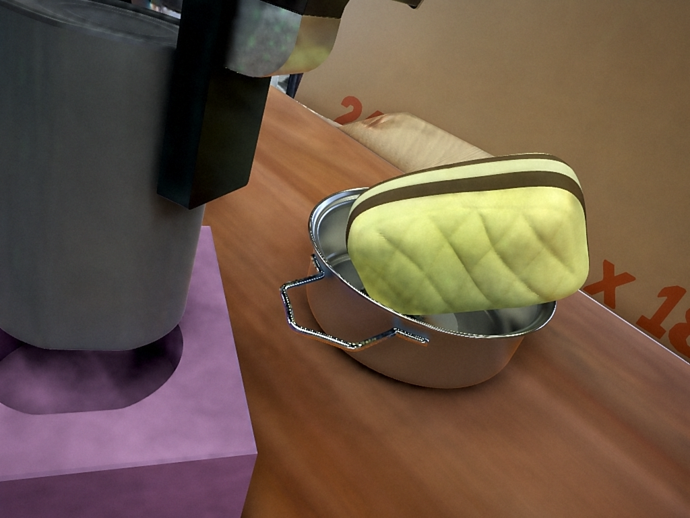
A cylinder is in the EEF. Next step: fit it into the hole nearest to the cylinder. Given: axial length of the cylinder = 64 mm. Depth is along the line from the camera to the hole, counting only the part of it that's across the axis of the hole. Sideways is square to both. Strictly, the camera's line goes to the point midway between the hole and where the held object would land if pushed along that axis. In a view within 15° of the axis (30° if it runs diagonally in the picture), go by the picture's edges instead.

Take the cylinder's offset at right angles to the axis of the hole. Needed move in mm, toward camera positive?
7.9 mm
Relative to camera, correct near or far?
Near
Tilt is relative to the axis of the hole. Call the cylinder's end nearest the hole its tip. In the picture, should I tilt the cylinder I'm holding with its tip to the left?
No
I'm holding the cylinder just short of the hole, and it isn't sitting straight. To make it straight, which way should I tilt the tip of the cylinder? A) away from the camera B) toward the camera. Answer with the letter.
A
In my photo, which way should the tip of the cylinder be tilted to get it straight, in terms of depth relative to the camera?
Away from the camera
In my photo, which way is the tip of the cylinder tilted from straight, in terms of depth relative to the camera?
Toward the camera
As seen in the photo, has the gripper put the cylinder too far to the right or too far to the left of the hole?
It has put it too far to the right.
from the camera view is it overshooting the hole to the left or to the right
to the right
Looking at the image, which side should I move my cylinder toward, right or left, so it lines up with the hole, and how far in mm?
Left, 1.5 mm
